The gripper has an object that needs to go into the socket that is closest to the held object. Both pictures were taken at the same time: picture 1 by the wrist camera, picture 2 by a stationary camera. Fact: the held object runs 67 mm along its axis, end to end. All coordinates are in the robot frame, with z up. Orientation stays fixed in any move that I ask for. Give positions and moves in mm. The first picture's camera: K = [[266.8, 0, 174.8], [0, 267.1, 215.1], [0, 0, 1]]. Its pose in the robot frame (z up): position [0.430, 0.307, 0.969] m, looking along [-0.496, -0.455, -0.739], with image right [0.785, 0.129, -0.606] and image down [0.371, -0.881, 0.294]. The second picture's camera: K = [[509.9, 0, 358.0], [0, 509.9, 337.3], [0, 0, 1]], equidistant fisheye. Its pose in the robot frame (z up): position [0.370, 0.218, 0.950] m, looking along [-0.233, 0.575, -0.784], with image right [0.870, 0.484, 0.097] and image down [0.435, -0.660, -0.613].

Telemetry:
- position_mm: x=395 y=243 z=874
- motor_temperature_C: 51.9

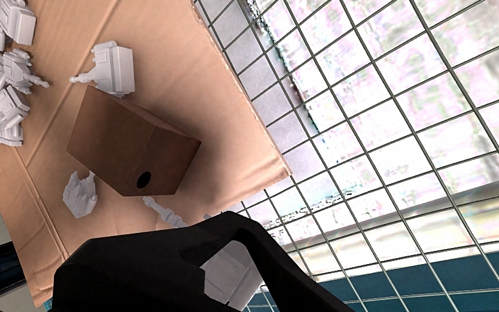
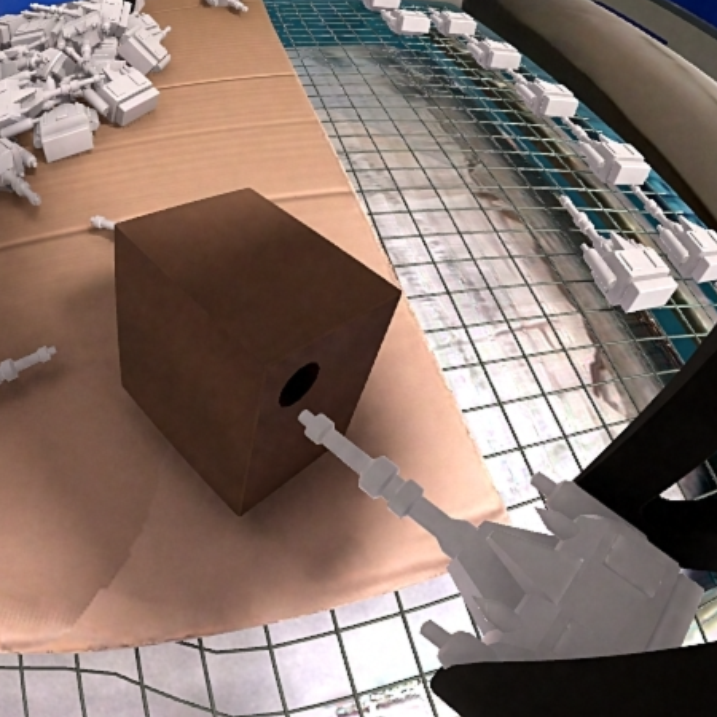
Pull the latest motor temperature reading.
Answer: 51.9 C
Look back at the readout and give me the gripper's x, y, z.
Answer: x=395 y=243 z=874
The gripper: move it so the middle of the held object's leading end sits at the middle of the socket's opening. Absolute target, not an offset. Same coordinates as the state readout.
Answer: x=390 y=250 z=870
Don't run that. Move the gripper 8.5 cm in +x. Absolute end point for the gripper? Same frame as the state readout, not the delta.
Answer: x=480 y=243 z=874
